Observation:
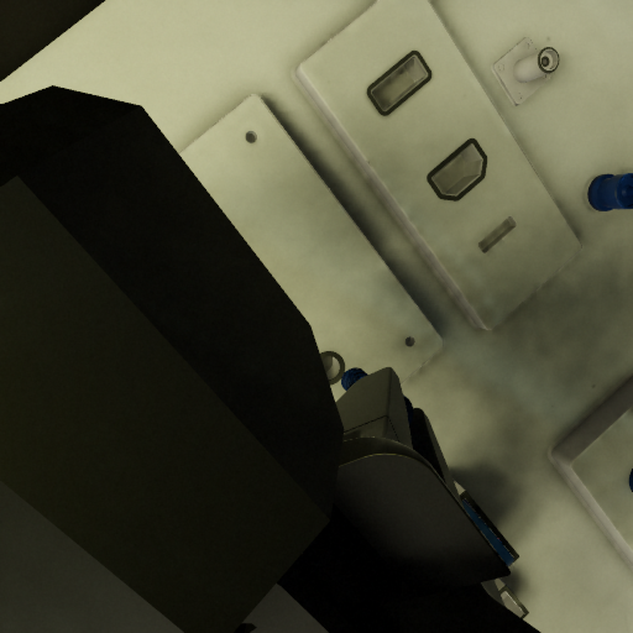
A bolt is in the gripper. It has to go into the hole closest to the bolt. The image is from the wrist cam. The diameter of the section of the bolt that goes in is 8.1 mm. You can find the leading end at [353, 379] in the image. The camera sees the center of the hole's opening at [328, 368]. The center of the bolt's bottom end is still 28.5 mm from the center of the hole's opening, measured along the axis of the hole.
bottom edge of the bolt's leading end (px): [352, 392]
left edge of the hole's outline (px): [315, 369]
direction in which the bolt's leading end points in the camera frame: [-0.30, -0.24, 0.92]
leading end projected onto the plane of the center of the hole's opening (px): [329, 357]
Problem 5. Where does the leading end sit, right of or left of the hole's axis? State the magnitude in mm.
0 mm
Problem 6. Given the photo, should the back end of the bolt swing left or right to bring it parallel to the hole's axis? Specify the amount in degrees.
Unclear from this view: probably between 31° left and 5° right. I'd look again from closer, or from another side.
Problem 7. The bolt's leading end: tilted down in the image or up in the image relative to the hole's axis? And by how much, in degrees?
Can't tell exactly from this view: probably between 10° up and 26° down. A closer look or another angle would help.
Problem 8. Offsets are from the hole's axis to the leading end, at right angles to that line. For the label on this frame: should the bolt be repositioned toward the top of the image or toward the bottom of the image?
Bottom
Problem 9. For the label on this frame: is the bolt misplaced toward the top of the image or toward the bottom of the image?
Top
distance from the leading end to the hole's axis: 4 mm
